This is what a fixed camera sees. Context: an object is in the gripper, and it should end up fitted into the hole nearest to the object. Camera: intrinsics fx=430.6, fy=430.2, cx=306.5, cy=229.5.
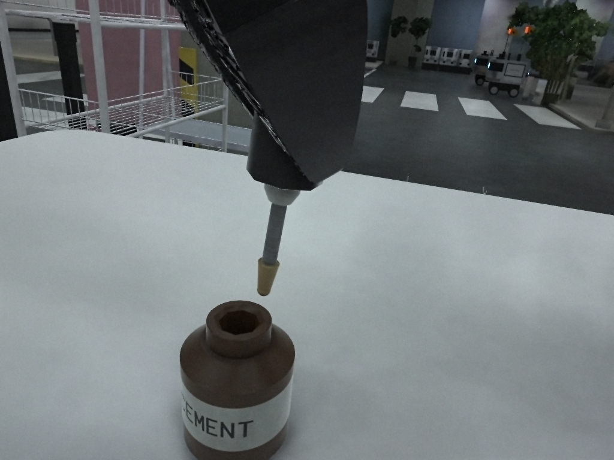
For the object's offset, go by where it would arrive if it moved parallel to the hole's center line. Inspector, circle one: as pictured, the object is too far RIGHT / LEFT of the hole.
Right
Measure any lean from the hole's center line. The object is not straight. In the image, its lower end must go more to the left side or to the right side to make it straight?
right
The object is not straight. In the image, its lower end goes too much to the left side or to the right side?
left
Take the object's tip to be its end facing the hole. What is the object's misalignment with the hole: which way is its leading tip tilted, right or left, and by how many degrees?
Left, 6 degrees
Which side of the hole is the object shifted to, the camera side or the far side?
The far side, 5.9 mm.
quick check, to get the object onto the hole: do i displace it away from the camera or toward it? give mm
toward the camera, 5.9 mm
